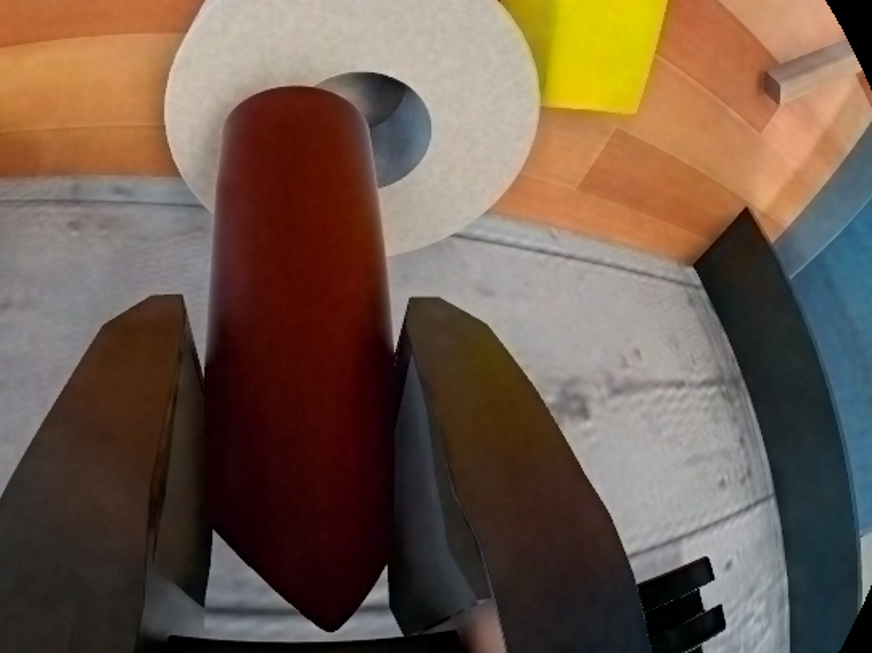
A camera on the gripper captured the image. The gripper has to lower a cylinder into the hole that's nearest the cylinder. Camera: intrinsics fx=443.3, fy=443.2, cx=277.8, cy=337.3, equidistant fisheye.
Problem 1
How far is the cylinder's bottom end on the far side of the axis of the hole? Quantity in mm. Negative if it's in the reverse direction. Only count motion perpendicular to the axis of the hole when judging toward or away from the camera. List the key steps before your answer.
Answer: Leading end at (295, 138), hole at (360, 136)
Gap along the axis ≈ 6.5 mm
Pushed straight in, it lands at (294, 120)
Its miss has a component of 24.1 px closer to the camera
Scale that way ≈ 4.21 px/mm
Offset = 24.1 / 4.21 = 5.7 mm
Final answer: -5.7
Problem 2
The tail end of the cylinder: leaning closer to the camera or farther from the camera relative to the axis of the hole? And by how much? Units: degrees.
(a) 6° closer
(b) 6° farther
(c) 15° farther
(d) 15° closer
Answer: c
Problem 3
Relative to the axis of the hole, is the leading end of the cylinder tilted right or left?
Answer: Right
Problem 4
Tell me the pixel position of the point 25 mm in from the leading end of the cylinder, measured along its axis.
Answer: (298, 258)
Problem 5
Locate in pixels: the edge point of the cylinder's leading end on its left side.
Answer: (223, 147)
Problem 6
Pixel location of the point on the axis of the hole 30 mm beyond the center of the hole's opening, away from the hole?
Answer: (383, 244)
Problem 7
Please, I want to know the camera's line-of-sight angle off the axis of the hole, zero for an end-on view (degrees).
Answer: 34
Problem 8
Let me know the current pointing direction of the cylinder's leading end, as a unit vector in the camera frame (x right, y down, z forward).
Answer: [0.00, -0.96, 0.28]
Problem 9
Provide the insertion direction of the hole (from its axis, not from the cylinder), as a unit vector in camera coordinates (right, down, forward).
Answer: [0.01, -0.86, 0.52]
